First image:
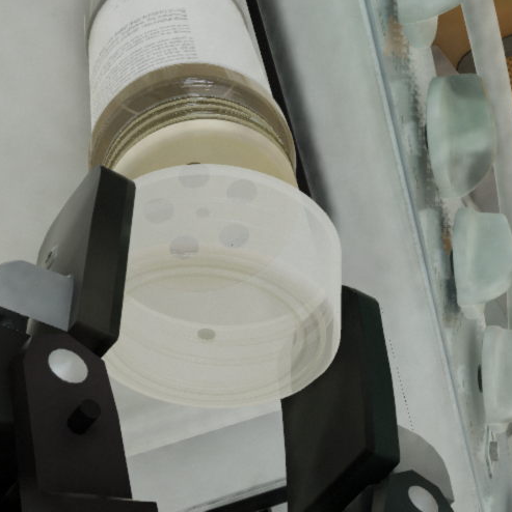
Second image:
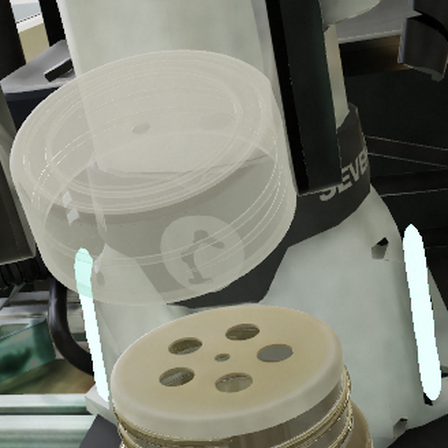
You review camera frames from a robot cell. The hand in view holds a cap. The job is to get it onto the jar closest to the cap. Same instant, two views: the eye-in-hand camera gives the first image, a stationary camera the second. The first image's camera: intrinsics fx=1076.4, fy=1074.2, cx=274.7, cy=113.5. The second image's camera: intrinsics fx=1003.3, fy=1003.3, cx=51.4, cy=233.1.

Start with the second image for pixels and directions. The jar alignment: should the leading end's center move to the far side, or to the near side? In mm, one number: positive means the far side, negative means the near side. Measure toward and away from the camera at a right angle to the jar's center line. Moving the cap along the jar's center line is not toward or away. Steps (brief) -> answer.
The second image: leading end at [163, 210], jar at [221, 356]
The first image: leading end at [215, 252], jar at [202, 213]
Let g be the gap along the axis, d the offset away from the second image's camera, and s the offset to the right in the second image
s ≈ -4.2 mm
In the second image it looks 25.6 mm out along the axis: 0.88 g + 0.48 d + 0.01 s = 25.6
In the first image it looks 7.1 mm out along the axis: 0.53 g - 0.65 d + 0.55 s = 7.1
Solving: g = 25.6 mm, d = 6.4 mm
Answer: -6.4
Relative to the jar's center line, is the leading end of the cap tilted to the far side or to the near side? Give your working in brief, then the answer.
If it were straight, the cap would be seen about 70° from end-on
It's seen about 51° from end-on
Its back end leans 70 - 51 = 19° to the near side, so its leading end points to the far side
Answer: Far side
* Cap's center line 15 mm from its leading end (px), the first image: [207, 321]
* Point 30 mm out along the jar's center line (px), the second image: [186, 193]
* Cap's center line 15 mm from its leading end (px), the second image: [144, 140]
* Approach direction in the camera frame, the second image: [0.25, 0.91, 0.34]
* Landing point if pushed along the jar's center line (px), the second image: [193, 344]
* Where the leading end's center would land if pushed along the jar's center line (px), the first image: [200, 180]
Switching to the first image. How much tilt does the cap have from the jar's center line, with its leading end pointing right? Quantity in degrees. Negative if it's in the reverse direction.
14
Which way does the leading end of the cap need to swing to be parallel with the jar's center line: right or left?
Left
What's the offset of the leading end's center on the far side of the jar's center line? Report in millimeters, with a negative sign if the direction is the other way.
-7.7
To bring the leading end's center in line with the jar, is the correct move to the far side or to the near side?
Far side
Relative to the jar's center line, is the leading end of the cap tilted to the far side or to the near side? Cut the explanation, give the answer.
Near side
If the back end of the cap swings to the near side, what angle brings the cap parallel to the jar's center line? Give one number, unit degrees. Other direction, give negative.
14
